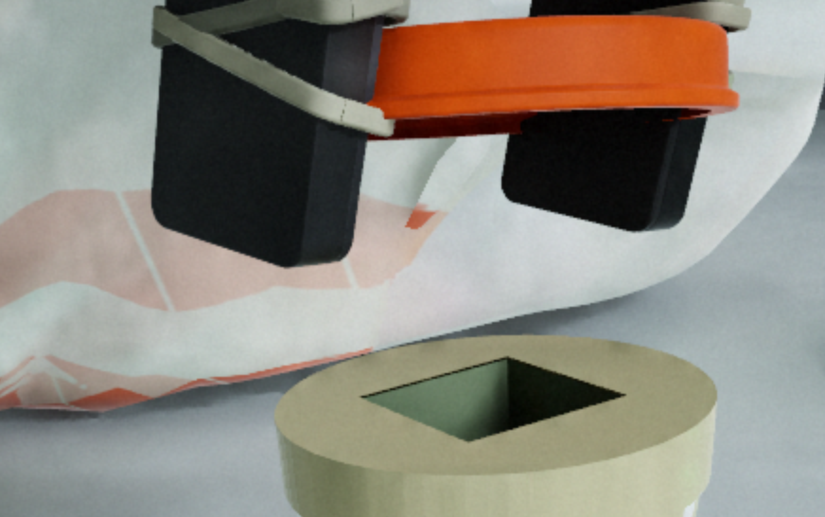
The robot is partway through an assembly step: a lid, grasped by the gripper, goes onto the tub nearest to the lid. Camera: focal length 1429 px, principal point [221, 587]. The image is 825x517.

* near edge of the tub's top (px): [492, 475]
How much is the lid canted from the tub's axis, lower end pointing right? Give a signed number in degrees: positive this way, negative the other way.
-2
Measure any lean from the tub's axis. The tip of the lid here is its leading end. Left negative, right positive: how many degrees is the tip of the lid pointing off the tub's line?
-2°
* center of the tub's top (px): [489, 396]
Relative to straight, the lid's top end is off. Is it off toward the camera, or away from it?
away
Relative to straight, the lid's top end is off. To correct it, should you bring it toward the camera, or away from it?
toward
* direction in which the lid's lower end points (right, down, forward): [0.05, 0.97, 0.26]
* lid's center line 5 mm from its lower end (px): [467, 75]
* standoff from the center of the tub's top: 27.6 mm
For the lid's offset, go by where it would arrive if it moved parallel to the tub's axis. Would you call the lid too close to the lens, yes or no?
No
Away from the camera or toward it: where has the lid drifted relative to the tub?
Away from it
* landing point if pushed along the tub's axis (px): [475, 388]
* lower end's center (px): [467, 127]
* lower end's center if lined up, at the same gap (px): [482, 130]
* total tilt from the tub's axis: 11°
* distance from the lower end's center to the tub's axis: 3.3 mm
